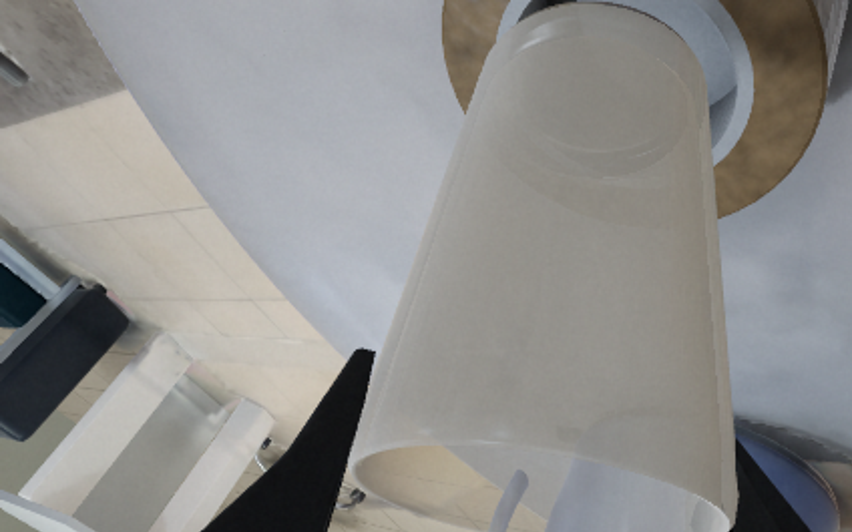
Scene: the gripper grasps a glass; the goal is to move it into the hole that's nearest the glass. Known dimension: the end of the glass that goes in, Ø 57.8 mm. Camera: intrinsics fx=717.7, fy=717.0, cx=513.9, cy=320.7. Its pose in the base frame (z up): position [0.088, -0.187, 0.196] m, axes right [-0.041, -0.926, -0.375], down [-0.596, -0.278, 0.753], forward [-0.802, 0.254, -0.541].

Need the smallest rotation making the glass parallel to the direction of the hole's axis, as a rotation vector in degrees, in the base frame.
[-13, 9, 0]

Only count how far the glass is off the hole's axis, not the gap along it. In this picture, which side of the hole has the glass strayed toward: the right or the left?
It has strayed toward the left.

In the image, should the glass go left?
No

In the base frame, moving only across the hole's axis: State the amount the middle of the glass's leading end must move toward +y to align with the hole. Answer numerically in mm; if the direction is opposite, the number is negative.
-3.6

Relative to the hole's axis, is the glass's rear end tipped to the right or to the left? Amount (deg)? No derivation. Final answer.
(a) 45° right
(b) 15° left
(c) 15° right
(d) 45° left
c

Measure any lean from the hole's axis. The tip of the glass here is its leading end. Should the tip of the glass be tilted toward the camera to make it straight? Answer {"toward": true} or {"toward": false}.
{"toward": false}

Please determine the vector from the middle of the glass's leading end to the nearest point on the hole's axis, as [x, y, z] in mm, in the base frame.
[-4.0, -3.6, 0.0]

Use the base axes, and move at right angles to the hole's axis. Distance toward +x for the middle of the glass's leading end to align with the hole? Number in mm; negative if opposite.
-4.0

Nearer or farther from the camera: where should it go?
farther

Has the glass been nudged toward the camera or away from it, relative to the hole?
Toward it
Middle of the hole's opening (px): [617, 85]
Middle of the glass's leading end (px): [592, 90]
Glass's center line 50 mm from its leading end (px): [568, 265]
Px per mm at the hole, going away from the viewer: 3.3
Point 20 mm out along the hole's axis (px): [592, 134]
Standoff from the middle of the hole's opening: 9.2 mm
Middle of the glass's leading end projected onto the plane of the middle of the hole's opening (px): [604, 69]
